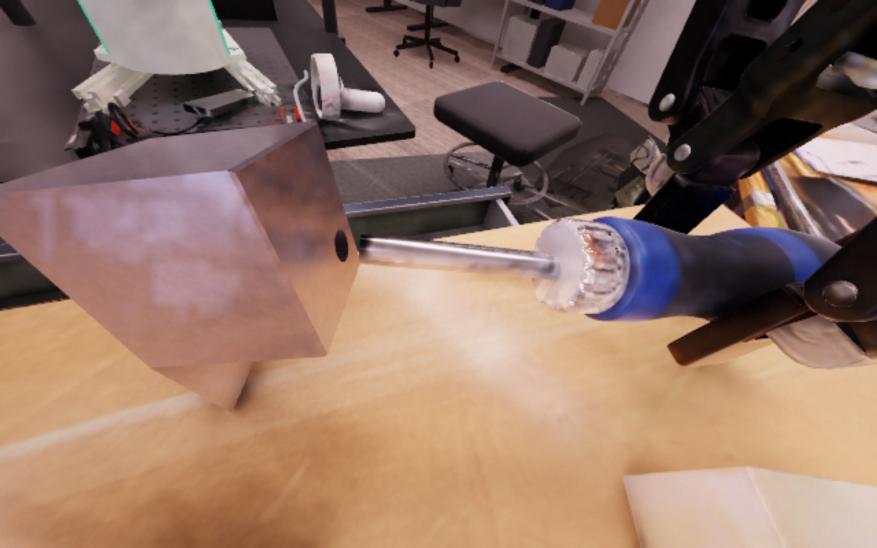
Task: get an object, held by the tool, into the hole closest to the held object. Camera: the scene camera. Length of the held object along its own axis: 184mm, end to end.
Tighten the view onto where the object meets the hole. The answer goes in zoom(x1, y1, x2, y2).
zoom(280, 160, 470, 350)
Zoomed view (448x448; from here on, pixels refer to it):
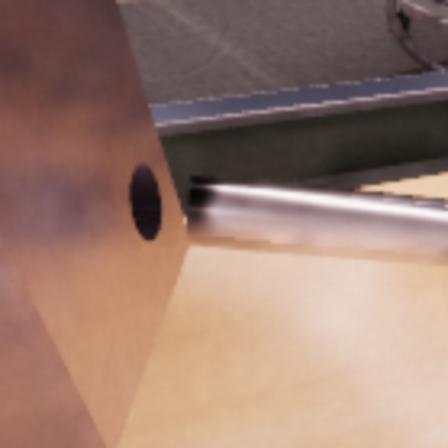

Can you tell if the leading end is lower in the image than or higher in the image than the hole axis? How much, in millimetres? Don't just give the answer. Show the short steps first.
Leading end at [187, 209], hole at [146, 202]
Gap along the axis ≈ 5.6 mm
Pushed straight in, it lands at [137, 213]
Its miss has a component of 10.4 px toward the bottom of the picture
Scale that way ≈ 9.16 px/mm
Offset = 10.4 / 9.16 = 1.1 mm
So: 1.1 mm lower

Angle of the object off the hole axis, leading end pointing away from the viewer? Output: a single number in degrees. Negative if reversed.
-16

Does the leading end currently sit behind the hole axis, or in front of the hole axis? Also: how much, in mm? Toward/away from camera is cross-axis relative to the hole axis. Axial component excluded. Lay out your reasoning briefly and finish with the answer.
Leading end at [187, 209], hole at [146, 202]
Gap along the axis ≈ 5.6 mm
Pushed straight in, it lands at [137, 213]
Its miss has a component of 10.5 px toward the viewer
Scale that way ≈ 3.41 px/mm
Offset = 10.5 / 3.41 = 3.1 mm
So: 3.1 mm in front

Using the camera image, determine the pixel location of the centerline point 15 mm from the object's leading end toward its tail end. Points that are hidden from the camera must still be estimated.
[324, 221]

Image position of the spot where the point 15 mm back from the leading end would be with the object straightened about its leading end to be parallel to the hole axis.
[325, 198]

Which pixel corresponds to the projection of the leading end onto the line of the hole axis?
[195, 198]
